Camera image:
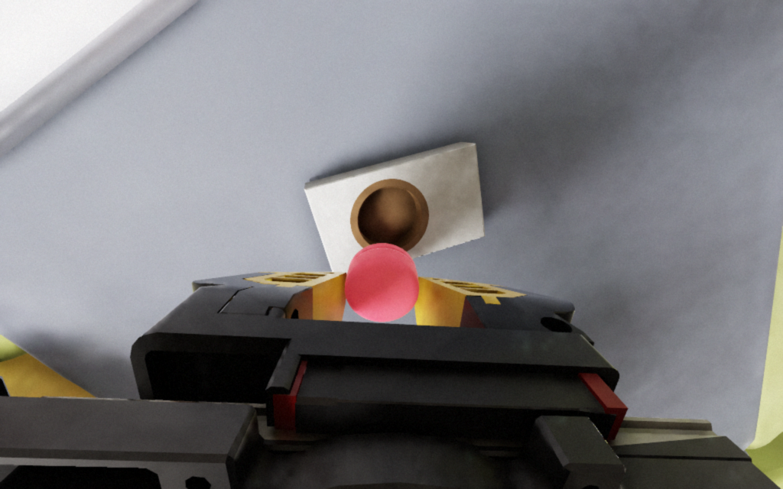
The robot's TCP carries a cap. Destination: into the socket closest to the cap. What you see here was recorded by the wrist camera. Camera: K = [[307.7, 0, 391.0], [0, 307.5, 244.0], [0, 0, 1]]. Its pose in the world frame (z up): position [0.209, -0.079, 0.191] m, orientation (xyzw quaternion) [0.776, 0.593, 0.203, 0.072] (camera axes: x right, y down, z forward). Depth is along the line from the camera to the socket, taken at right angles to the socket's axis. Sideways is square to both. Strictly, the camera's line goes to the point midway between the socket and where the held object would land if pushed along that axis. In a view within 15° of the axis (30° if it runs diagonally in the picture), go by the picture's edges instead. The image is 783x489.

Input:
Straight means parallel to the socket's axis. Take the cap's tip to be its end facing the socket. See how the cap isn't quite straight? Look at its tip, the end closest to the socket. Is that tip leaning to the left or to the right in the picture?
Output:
Right
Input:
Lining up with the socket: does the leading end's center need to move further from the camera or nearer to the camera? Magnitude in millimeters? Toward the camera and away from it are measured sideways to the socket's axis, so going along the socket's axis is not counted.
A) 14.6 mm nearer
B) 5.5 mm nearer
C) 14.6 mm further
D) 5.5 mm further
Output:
A
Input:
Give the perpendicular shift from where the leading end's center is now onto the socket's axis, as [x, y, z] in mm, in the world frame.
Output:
[-18.6, 12.0, 0.0]
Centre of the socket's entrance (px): (390, 219)
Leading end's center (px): (382, 273)
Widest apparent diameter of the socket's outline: 66 px
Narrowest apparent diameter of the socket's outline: 62 px
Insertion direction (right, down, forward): [-0.23, -0.35, 0.91]
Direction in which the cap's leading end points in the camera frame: [-0.02, -0.40, 0.92]
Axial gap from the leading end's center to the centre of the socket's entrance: 16.0 mm
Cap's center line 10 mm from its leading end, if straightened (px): (387, 283)
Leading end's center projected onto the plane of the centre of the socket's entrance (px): (376, 260)
